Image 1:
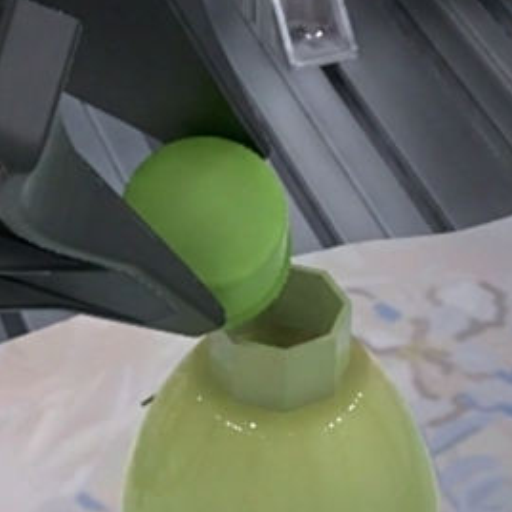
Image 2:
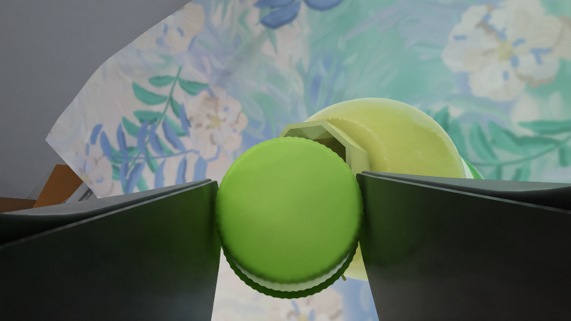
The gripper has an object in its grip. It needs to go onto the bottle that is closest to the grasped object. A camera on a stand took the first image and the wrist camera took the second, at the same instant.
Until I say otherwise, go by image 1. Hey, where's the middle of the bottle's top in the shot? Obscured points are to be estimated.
(280, 306)

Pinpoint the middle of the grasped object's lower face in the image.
(202, 249)

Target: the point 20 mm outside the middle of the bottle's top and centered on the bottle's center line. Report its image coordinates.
(281, 224)

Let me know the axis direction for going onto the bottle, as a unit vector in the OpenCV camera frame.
[0.08, 0.71, 0.70]

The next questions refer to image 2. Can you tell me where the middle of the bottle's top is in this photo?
(306, 168)

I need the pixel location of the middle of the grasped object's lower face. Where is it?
(289, 225)

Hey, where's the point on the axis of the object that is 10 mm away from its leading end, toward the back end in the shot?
(289, 216)

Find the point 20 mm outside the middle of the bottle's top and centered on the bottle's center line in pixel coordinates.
(268, 156)

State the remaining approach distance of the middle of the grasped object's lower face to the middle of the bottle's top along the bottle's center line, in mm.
10.5 mm

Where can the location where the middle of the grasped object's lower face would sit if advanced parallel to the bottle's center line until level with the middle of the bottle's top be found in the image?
(308, 226)

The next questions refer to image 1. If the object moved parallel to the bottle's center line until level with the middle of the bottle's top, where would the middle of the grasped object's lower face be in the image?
(203, 291)

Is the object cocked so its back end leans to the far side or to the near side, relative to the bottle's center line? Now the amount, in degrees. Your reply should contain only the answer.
28 deg to the near side

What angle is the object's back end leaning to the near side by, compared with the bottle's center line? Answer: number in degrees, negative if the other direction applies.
28

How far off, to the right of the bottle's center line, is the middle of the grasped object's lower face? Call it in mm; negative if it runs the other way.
-14.3

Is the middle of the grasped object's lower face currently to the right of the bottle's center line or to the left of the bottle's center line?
Left

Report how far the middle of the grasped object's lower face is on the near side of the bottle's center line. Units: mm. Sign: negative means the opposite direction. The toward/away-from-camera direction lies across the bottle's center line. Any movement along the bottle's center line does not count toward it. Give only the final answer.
-4.5

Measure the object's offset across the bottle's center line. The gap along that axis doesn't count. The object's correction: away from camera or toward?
Toward the camera.
